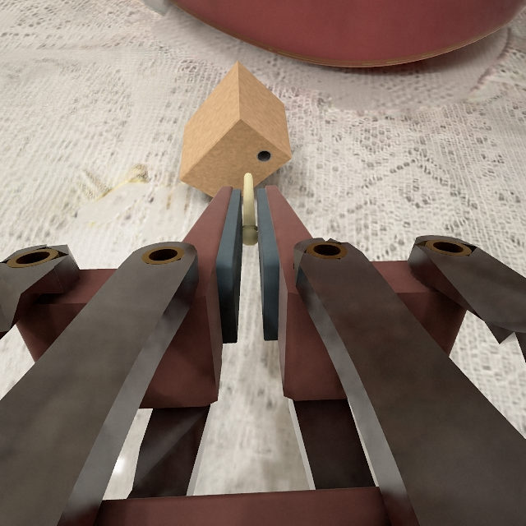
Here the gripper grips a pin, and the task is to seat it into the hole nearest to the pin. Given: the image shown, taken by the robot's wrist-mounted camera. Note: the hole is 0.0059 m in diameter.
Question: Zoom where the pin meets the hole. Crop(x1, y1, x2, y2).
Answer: crop(170, 110, 350, 290)
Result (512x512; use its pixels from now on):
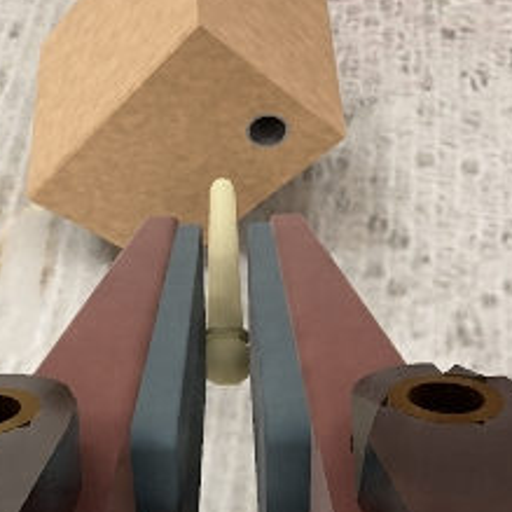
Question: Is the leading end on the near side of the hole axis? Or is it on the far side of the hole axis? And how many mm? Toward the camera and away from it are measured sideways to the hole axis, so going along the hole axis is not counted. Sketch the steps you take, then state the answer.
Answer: Leading end at (222, 182), hole at (267, 130)
Gap along the axis ≈ 15.6 mm
Pushed straight in, it lands at (218, 105)
Its miss has a component of 28.9 px to the near side
Scale that way ≈ 5.14 px/mm
Offset = 28.9 / 5.14 = 5.6 mm
=> 5.6 mm to the near side
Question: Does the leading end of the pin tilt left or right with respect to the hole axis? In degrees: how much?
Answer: 2° right
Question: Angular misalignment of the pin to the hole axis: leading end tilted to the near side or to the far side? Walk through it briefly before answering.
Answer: If it were straight, the pin would be seen about 46° from end-on
It's seen about 59° from end-on
Its back end leans 59 - 46 = 13° to the far side, so its leading end points to the near side
=> near side
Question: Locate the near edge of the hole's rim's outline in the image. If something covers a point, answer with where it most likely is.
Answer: (266, 116)
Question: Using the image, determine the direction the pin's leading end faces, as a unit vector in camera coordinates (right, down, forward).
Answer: [-0.03, -0.97, 0.23]
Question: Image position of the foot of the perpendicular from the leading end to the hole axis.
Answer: (273, 206)
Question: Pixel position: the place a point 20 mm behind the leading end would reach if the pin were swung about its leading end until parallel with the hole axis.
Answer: (227, 297)
